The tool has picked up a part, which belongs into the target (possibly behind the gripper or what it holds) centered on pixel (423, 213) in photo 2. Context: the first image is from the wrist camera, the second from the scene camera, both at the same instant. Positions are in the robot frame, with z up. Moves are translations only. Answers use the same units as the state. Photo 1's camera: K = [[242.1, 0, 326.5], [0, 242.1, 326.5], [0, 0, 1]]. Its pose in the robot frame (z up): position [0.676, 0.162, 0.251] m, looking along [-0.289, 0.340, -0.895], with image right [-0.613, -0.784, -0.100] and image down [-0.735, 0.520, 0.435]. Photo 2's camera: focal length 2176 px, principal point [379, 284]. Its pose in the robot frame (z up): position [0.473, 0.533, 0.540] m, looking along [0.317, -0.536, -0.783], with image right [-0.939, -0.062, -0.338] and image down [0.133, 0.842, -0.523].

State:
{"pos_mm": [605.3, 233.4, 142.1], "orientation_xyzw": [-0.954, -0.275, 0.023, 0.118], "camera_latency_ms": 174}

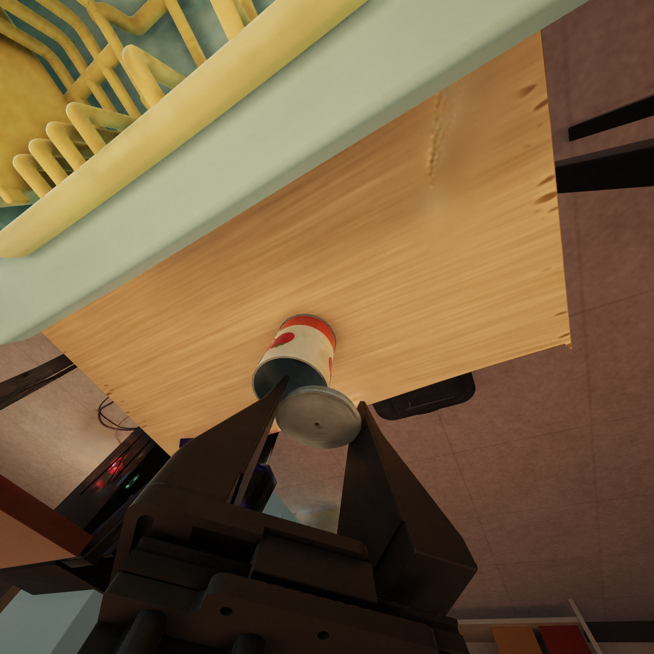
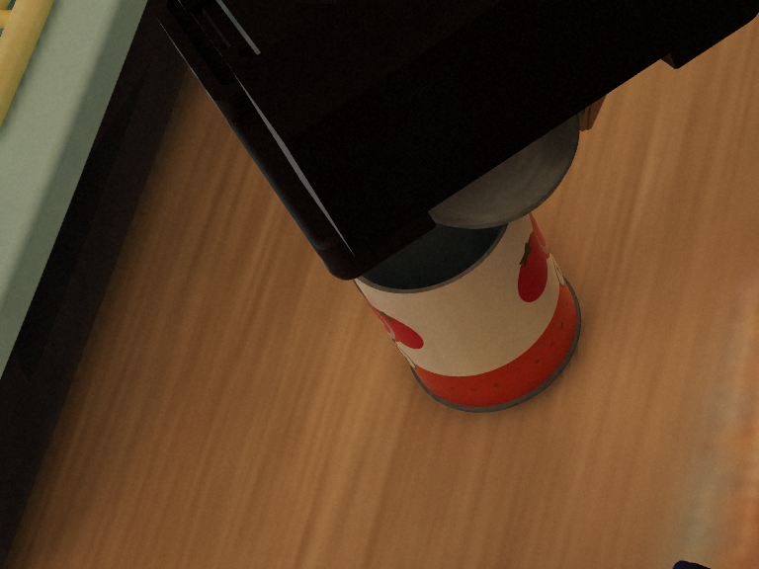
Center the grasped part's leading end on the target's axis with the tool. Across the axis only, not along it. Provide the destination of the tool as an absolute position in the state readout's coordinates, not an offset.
[623.0, 242.5, 142.1]

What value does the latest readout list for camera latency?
174 ms

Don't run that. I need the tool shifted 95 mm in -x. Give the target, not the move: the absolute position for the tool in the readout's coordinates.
[510.3, 233.4, 142.1]
